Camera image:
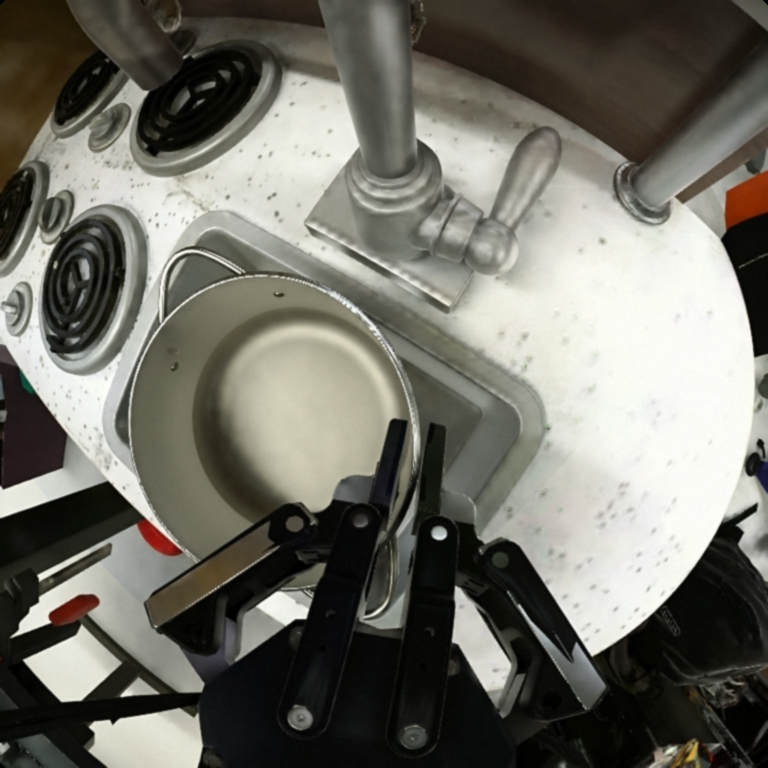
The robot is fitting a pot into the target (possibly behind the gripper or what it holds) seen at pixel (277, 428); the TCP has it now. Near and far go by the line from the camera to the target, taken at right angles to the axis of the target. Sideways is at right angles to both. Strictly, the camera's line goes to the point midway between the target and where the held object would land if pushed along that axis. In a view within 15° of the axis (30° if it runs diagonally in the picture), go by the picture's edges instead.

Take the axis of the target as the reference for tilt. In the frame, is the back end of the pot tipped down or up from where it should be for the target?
up
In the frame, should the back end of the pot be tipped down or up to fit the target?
down
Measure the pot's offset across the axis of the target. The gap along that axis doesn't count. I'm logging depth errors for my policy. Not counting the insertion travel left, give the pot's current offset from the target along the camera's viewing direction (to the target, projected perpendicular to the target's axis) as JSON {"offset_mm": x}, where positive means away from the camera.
{"offset_mm": -16.0}
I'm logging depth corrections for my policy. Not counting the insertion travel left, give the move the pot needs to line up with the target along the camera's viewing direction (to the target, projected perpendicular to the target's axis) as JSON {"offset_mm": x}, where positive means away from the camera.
{"offset_mm": 16.0}
